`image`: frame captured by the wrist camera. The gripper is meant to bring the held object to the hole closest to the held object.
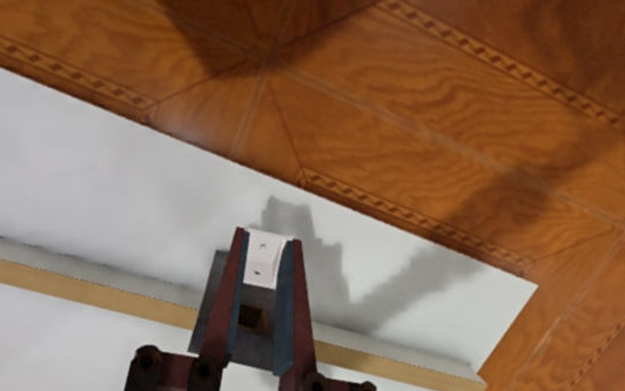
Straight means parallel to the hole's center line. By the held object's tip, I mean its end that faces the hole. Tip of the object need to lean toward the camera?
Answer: Yes
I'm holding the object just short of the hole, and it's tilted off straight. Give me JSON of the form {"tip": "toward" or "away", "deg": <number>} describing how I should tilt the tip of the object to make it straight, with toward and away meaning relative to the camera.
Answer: {"tip": "toward", "deg": 26.0}
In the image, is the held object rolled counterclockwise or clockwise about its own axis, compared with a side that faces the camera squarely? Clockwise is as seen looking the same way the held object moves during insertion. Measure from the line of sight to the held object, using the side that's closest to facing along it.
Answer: counterclockwise
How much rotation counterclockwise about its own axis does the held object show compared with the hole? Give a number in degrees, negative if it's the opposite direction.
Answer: +0.7
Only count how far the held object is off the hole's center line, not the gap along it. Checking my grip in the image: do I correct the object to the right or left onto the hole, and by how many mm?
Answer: Right, 1.9 mm
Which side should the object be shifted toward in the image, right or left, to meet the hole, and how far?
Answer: Right, 1.9 mm
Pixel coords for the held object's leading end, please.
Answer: [256, 271]
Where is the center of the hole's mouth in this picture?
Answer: [245, 314]
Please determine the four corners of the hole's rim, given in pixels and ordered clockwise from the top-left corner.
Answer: [227, 300], [262, 309], [264, 330], [225, 320]
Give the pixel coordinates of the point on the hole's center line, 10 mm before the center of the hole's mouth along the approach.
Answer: [250, 300]
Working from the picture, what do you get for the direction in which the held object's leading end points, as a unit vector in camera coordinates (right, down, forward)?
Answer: [-0.23, 0.74, 0.64]
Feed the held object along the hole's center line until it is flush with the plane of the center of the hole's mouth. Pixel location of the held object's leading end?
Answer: [241, 313]
